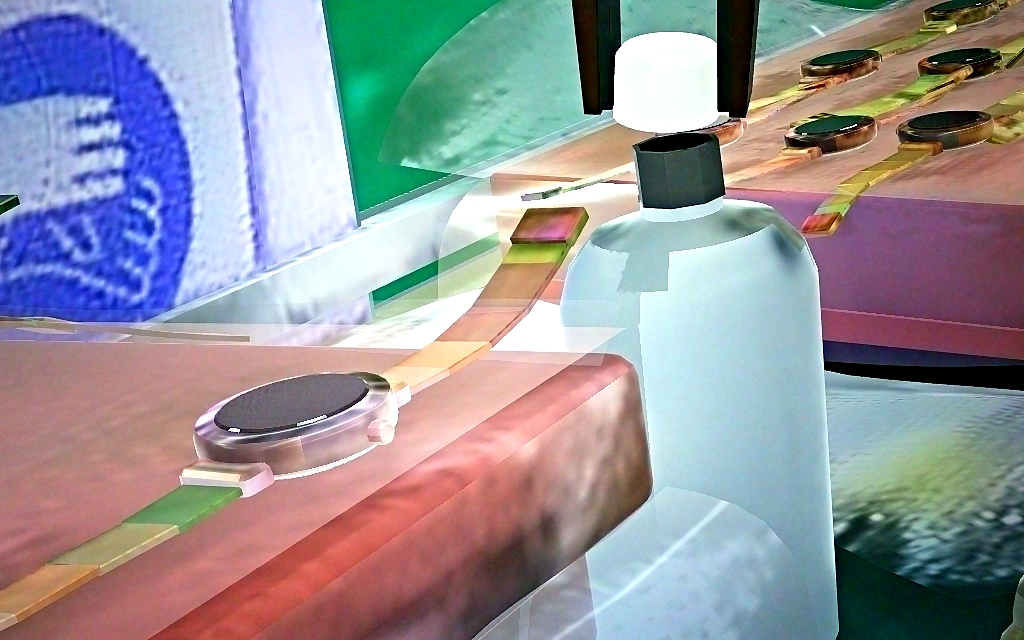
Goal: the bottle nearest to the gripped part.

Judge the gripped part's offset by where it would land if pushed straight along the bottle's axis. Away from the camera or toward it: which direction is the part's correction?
Toward the camera.

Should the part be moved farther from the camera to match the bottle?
No

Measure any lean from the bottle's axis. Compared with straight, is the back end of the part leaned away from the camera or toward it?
Toward the camera

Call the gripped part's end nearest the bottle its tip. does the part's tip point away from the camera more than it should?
yes

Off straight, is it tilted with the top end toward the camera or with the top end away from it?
Top toward

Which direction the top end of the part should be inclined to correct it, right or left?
It should be inclined to the left.

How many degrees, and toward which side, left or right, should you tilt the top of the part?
7 degrees, left

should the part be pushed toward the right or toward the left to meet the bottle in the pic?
toward the right

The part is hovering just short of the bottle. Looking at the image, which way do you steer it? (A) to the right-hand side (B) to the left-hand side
A
